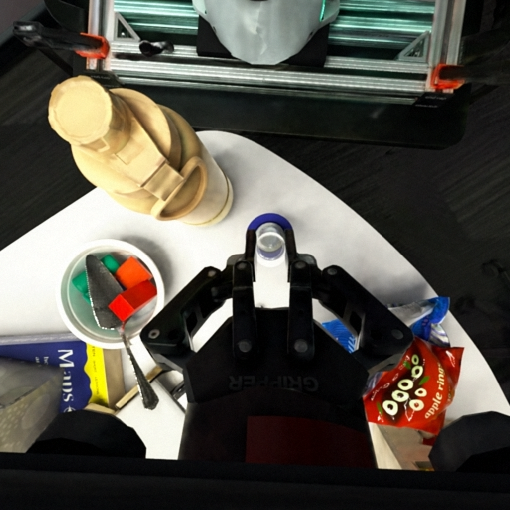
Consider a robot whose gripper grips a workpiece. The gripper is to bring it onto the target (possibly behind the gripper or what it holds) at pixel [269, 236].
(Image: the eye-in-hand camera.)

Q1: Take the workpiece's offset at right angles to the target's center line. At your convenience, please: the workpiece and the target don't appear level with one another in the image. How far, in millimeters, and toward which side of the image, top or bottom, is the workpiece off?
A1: Toward the bottom, 11.6 mm

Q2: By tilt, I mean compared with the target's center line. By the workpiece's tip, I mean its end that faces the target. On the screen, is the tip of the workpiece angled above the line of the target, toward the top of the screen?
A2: No
